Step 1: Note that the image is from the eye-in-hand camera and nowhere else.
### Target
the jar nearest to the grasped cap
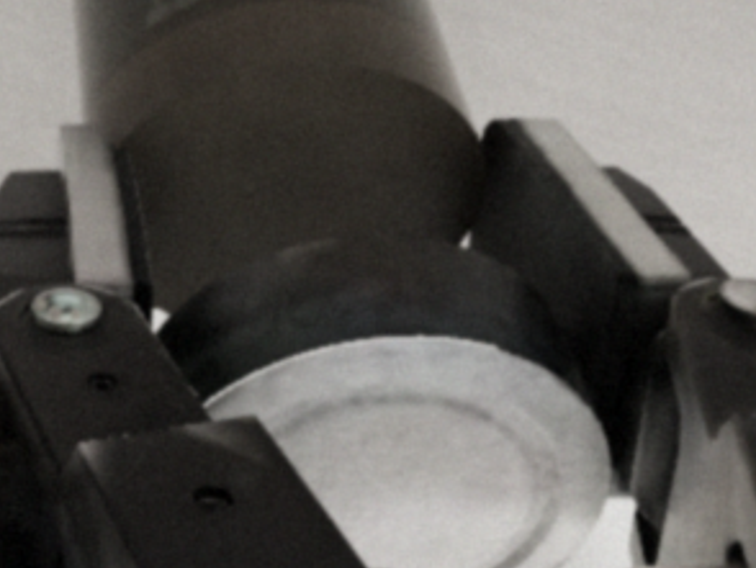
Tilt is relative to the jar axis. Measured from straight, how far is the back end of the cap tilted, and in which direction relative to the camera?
7°, toward the camera
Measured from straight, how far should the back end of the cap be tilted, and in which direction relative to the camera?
7°, away from the camera
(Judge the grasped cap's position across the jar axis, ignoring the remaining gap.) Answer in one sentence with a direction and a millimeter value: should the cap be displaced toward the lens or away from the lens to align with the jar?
It should be displaced 2 mm toward the lens.
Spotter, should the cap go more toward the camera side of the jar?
Yes
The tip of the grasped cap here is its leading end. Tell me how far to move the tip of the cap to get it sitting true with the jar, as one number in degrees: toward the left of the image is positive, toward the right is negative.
-2°
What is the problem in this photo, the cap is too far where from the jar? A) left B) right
B
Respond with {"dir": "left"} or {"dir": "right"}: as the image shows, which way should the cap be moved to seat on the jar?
{"dir": "left"}
